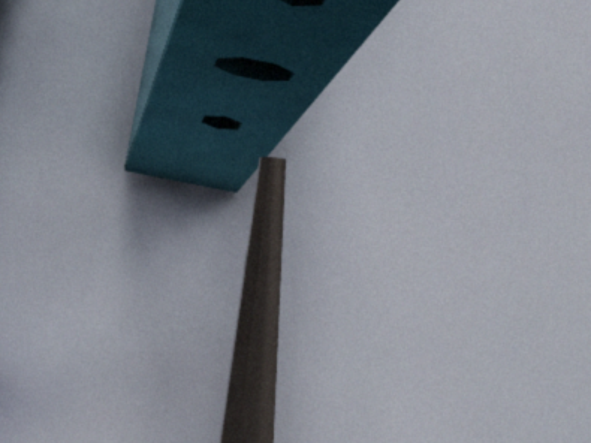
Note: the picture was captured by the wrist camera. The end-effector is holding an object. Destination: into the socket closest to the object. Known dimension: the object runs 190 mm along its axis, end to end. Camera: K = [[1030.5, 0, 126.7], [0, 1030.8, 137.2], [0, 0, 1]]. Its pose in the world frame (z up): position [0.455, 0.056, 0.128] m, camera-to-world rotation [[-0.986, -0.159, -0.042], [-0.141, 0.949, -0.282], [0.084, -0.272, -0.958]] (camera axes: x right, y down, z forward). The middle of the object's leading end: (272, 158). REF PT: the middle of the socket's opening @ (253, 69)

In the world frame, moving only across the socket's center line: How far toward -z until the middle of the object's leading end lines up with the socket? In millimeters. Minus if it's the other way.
-4
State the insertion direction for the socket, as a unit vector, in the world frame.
[-0.04, -1.00, 0.00]
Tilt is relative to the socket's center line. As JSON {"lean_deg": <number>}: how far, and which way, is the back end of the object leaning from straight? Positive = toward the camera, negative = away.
{"lean_deg": -12}
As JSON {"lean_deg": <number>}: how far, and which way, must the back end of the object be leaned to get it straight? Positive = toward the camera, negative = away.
{"lean_deg": 12}
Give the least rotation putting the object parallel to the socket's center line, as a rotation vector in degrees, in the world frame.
[12, 0, -5]
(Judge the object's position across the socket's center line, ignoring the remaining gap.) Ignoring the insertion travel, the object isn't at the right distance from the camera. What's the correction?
Bring it closer to the camera.
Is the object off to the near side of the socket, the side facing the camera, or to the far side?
far
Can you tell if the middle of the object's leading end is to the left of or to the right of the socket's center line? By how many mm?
Right, 3 mm
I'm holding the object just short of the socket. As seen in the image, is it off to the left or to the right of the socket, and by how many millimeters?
To the right, 3 mm
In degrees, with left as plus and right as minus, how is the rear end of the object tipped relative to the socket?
-3°
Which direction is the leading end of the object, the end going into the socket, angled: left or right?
left
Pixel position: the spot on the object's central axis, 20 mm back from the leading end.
(251, 382)
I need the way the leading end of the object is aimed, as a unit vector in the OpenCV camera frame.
[0.10, -0.99, 0.08]
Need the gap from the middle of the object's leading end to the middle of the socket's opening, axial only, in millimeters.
6 mm
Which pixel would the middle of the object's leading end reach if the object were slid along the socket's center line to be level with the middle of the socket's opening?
(282, 91)
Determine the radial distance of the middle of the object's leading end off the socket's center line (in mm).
5 mm
